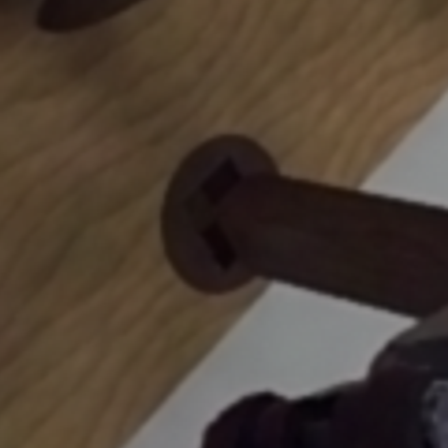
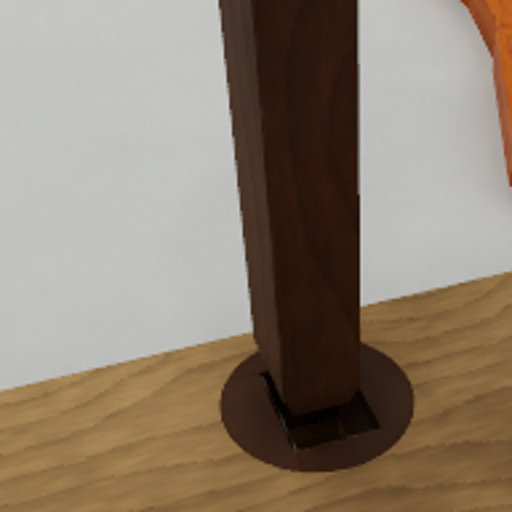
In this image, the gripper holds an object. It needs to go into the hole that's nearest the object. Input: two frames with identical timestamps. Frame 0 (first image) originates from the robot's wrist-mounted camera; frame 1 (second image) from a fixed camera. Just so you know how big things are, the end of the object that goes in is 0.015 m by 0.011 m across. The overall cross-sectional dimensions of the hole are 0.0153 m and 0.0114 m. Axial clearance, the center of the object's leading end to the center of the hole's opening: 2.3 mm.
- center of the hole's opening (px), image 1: [225, 214]
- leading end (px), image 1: [242, 220]
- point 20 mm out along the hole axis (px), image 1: [304, 229]
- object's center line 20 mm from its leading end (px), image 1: [323, 238]
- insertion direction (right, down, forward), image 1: [-0.74, -0.07, 0.67]
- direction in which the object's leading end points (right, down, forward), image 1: [-0.75, -0.10, 0.65]
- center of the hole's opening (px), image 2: [317, 399]
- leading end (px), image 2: [307, 381]
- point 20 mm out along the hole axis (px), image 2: [313, 290]
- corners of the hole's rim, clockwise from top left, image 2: [261, 374], [338, 355], [376, 426], [295, 448]
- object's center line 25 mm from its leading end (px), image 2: [298, 233]
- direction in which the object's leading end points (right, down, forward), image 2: [-0.04, 0.70, 0.71]
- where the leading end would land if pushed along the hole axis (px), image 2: [307, 393]
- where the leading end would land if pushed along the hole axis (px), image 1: [233, 218]
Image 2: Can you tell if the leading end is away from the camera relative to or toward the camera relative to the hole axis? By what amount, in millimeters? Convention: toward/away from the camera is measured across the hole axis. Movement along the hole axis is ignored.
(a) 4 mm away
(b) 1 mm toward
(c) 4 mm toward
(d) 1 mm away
d
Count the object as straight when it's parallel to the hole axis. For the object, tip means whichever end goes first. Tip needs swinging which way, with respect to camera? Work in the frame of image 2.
Away from the camera.
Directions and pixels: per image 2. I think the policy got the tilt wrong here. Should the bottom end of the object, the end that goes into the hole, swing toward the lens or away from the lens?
away
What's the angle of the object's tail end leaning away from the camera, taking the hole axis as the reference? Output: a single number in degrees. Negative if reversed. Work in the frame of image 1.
1
